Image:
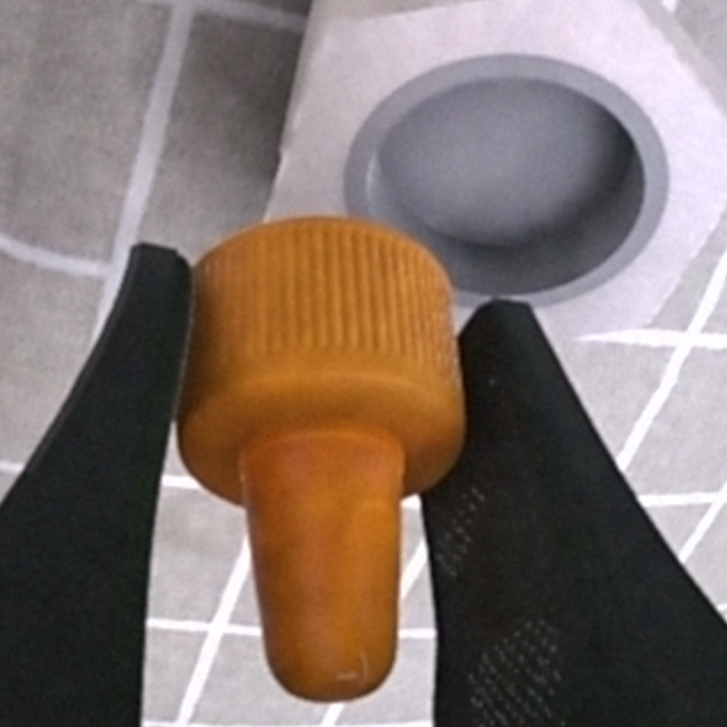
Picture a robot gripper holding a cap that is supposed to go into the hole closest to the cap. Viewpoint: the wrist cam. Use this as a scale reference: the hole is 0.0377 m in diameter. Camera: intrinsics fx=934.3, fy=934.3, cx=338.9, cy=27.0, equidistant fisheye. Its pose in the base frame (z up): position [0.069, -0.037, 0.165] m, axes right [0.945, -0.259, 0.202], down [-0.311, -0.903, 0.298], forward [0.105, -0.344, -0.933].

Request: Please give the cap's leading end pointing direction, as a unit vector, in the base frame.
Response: [0.20, 0.20, -0.96]
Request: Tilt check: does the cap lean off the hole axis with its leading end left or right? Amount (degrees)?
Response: 11.3 degrees left
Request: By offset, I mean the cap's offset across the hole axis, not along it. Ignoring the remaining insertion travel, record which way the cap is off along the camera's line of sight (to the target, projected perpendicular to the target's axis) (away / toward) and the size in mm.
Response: Away, 0.8 mm
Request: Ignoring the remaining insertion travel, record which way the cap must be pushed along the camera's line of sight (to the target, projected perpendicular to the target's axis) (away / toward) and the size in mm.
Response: Toward, 0.8 mm
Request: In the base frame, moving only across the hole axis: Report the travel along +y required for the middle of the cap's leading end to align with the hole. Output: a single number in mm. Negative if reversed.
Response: -5.9
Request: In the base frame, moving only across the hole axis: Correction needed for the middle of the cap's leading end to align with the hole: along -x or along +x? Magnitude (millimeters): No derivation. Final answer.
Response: 20.0 mm +x
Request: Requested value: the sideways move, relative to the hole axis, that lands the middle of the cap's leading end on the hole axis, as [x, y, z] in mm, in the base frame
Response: [20.0, -5.9, 7.4]
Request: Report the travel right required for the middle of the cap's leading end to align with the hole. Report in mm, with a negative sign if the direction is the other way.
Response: 22.1
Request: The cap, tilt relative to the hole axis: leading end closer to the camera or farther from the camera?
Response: closer
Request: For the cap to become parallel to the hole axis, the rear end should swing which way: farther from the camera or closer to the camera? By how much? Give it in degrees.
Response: 2.9 degrees closer
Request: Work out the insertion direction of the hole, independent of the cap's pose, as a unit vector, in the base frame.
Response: [0.37, 0.09, -0.93]
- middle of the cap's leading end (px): [314, 312]
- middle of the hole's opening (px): [506, 196]
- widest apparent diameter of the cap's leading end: 276 px
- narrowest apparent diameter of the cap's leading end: 179 px
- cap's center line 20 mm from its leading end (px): [322, 457]
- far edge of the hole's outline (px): [488, 295]
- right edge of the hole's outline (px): [642, 207]
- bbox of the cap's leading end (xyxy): [176, 212, 451, 392]
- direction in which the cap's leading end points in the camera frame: [-0.06, -0.52, 0.85]
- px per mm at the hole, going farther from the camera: 5.9
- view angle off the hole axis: 38.5 degrees
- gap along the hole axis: 24.2 mm
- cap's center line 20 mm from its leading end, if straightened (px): [283, 450]
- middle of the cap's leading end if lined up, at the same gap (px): [506, 326]
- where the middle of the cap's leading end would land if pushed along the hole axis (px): [342, 185]
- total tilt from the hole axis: 11.7 degrees
